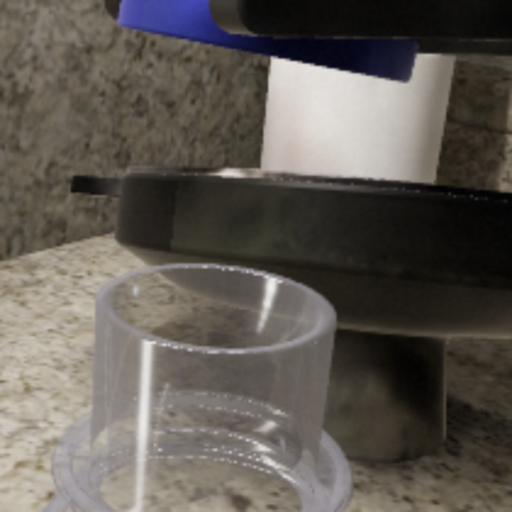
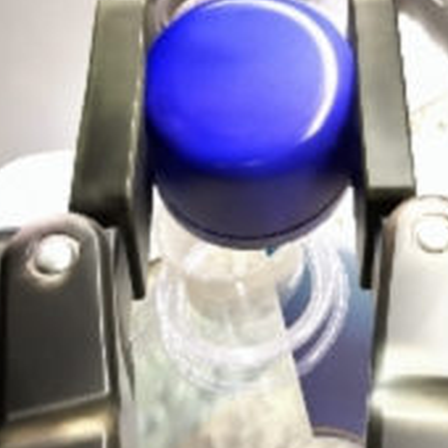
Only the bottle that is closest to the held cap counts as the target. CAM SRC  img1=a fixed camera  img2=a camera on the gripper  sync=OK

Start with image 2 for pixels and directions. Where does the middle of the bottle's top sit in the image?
(229, 217)
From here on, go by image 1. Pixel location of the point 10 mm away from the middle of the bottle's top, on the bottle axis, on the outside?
(223, 213)
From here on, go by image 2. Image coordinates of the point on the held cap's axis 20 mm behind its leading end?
(249, 83)
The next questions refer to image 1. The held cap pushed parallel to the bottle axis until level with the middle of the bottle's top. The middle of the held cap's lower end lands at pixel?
(242, 274)
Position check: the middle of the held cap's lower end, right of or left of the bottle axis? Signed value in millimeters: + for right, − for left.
3
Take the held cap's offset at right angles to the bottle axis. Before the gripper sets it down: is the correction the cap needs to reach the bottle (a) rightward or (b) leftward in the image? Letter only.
b
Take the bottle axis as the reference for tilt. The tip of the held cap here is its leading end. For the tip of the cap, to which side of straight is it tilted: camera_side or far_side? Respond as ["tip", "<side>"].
["tip", "camera_side"]
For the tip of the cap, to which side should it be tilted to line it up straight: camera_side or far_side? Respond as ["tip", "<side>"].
["tip", "far_side"]
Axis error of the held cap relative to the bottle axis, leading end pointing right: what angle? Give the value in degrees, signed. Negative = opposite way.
-6
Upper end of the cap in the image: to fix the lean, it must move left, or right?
left
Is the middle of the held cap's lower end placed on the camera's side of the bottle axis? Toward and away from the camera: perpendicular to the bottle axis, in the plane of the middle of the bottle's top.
no
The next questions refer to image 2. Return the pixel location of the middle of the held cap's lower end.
(256, 154)
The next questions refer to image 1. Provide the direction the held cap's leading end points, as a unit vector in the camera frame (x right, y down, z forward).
[-0.18, 0.95, 0.26]
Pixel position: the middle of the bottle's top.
(216, 305)
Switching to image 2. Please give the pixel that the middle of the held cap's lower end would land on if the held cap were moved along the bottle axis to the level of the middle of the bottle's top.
(278, 244)
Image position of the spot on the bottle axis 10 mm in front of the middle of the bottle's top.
(219, 182)
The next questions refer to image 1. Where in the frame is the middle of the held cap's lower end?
(263, 55)
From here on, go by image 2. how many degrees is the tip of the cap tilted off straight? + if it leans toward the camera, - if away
-10°
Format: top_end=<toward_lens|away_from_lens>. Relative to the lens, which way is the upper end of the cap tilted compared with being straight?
top_end=toward_lens
